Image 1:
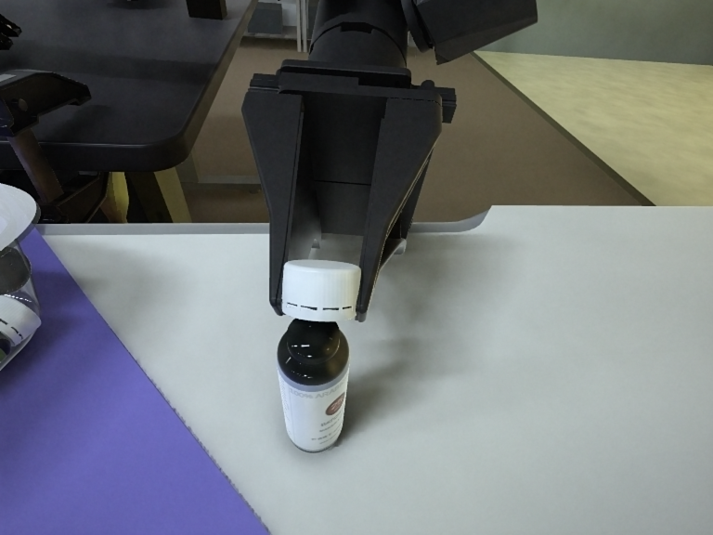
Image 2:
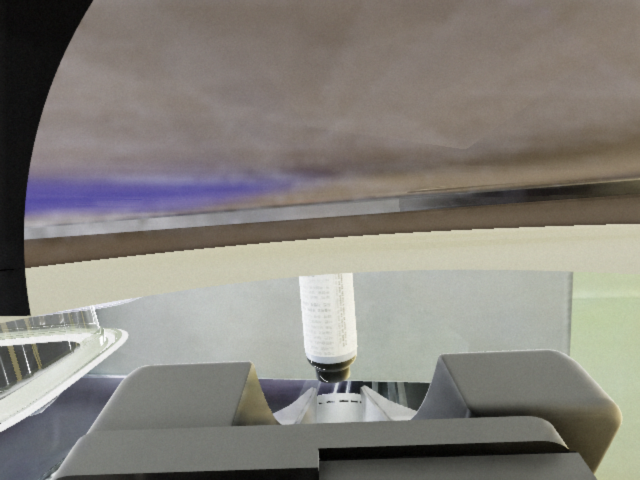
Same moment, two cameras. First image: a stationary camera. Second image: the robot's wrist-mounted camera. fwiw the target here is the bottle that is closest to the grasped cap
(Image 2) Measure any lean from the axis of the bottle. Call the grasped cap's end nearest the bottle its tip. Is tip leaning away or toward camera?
away

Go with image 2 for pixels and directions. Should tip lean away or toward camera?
toward

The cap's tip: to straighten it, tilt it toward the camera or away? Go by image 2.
Toward, by 37.1°.

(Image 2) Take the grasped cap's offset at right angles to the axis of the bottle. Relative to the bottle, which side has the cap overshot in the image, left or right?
Right

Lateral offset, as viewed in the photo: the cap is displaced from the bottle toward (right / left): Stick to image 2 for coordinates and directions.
Right
